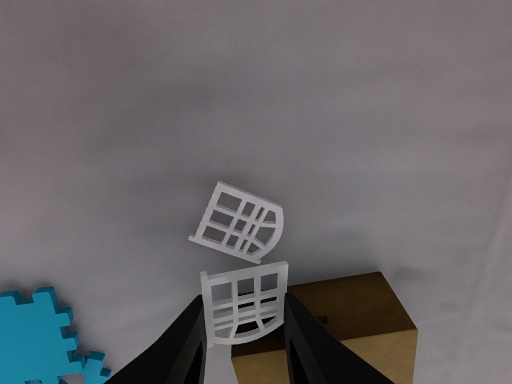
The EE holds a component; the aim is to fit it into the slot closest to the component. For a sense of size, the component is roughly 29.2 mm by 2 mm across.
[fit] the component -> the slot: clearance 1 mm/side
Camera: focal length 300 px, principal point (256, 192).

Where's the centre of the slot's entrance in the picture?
(288, 325)

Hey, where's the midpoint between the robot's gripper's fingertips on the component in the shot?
(246, 307)

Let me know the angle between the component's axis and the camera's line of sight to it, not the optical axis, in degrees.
39°

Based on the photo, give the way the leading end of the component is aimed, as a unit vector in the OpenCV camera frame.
[0.00, 0.91, 0.42]

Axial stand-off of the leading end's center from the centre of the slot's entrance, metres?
0.0029 m

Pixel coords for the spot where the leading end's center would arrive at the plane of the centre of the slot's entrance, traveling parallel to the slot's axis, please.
(247, 345)

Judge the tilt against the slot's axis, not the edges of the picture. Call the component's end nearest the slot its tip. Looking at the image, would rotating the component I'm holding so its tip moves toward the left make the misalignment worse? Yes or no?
Yes

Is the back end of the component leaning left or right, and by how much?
Right, 10°

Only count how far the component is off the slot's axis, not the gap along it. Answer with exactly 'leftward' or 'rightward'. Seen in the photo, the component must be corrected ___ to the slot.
rightward

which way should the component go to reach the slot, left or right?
right

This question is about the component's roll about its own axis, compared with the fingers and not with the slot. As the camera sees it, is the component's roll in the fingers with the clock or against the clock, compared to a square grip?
against the clock

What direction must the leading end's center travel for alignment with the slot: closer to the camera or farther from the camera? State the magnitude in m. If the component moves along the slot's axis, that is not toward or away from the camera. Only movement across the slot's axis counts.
farther, 0.0044 m

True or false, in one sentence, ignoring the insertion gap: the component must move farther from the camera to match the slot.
True, it must move farther from the camera.

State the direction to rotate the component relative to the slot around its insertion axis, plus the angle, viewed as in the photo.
clockwise, 14°
